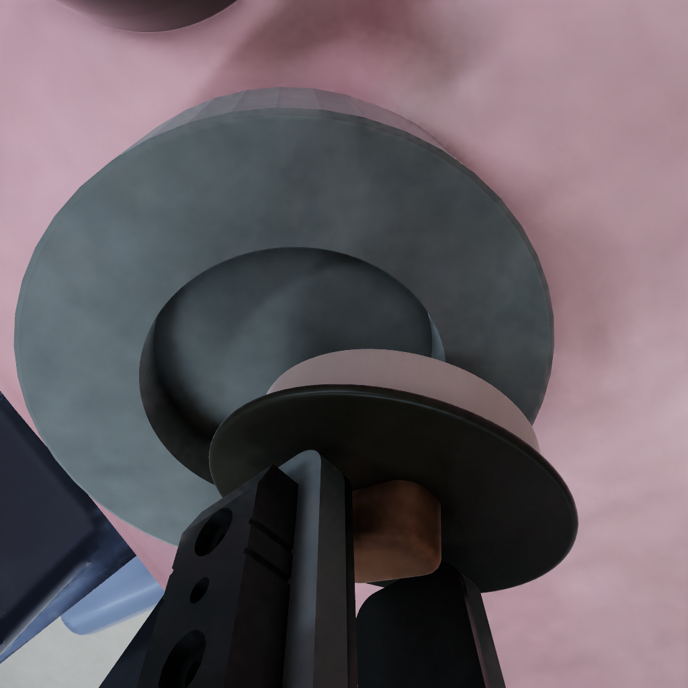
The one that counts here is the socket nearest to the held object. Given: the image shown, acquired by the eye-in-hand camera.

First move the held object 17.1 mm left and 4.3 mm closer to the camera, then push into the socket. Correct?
No. Tilt the held object's back end 19° right and 13° closer to the camera, pivoting on its leading end. Then make that move, and guide it straight in.
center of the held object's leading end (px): (394, 445)
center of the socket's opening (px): (296, 391)
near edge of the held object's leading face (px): (378, 346)
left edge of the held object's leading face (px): (265, 427)
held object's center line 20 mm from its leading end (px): (373, 549)
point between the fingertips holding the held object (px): (353, 578)
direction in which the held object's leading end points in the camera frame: [0.23, -0.69, 0.69]
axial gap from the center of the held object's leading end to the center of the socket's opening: 15.2 mm
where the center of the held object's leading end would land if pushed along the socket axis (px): (382, 397)
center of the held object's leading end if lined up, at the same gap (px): (297, 440)
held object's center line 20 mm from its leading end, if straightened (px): (416, 532)
